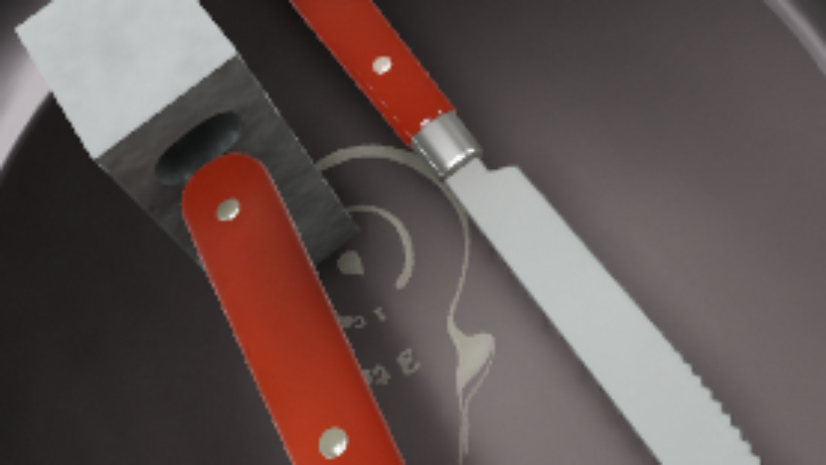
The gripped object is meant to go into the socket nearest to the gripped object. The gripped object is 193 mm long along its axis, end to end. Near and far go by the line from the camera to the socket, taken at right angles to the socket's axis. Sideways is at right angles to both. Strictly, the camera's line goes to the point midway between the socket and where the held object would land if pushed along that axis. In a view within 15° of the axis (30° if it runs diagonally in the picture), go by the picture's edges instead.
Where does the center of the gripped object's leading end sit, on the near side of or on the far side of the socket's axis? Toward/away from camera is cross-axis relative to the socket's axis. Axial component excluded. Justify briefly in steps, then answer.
Leading end at (213, 166), socket at (199, 148)
Gap along the axis ≈ 2.6 mm
Pushed straight in, it lands at (207, 157)
Its miss has a component of 12.2 px to the far side
Scale that way ≈ 3.18 px/mm
Offset = 12.2 / 3.18 = 3.8 mm
So: Far side
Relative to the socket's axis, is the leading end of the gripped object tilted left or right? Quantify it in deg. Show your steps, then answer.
Leading end at (213, 166)
50 mm back along its center line: (308, 371)
If it were straight, that would be at (352, 365)
The difference has a component of 39.0 px left
At about 6.17 px/mm, that's 39.0 / 6.17 = 6.3 mm
Its rear end leans asin(6.3 / 50) = 7° that way, so its leading end points right
So: 7° right
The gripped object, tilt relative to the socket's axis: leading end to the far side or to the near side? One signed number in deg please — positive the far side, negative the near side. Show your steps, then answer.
If it were straight, the gripped object would be seen about 53° from end-on
It's seen about 46° from end-on
Its rear end leans 53 - 46 = 7° to the near side, so its leading end points to the far side
So: 7
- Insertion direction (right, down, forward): [-0.49, -0.61, 0.63]
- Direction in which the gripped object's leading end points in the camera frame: [-0.34, -0.60, 0.72]
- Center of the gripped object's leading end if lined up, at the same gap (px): (205, 157)
